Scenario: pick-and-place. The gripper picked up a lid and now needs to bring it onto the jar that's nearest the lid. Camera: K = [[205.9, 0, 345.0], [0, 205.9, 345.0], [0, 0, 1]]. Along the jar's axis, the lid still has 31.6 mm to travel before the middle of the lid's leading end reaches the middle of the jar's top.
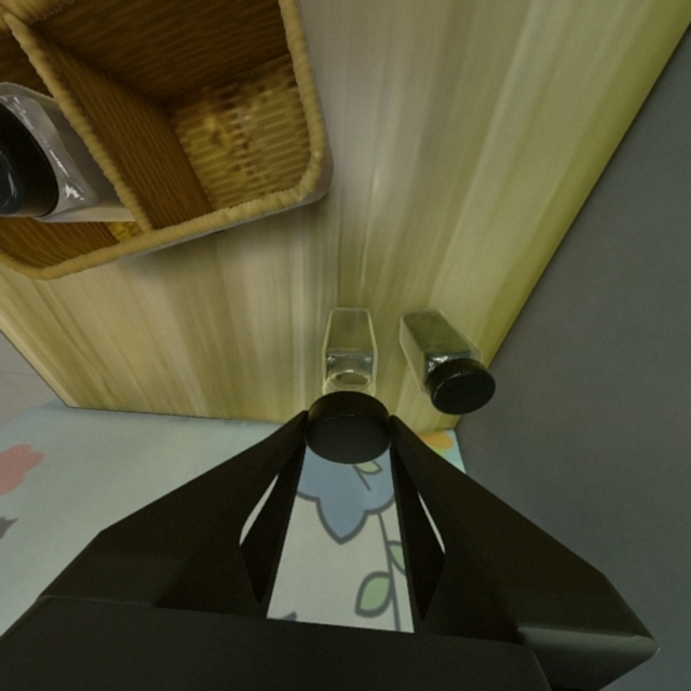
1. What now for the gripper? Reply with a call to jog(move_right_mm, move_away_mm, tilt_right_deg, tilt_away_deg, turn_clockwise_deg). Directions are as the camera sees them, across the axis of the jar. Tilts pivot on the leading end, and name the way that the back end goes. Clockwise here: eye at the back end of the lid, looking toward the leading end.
jog(0.2, 9.9, 1, -1, 0)
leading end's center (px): [348, 419]
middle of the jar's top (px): [348, 391]
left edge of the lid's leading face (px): [308, 418]
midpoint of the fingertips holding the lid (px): [348, 421]
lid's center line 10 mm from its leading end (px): [347, 436]
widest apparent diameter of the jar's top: 55 px
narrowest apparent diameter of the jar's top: 40 px
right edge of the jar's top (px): [376, 391]
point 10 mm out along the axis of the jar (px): [348, 402]
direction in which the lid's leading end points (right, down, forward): [0.04, -0.54, 0.84]
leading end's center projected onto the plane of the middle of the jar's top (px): [348, 380]
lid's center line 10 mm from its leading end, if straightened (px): [348, 436]
